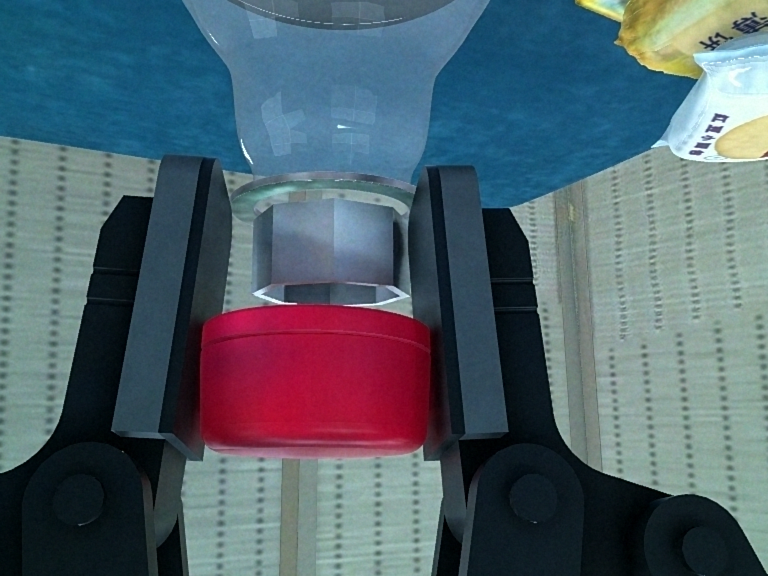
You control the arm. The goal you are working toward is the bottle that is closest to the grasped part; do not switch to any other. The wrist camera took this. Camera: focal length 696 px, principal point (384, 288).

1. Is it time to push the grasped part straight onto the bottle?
No. Tilt the grasped part's tail end 6.1 deg to the far side, pivoting on its leading end. Move the grasped part 1.9 mm right and 15.3 mm to the far side. Then push it straight on.
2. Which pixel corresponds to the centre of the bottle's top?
(331, 295)
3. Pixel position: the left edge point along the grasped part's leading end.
(203, 330)
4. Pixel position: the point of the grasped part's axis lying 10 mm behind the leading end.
(316, 406)
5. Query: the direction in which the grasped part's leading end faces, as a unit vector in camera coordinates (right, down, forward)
[0.00, -0.96, 0.28]
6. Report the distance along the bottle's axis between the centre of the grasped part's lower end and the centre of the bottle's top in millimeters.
7.8 mm
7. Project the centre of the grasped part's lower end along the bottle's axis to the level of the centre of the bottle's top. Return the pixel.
(318, 276)
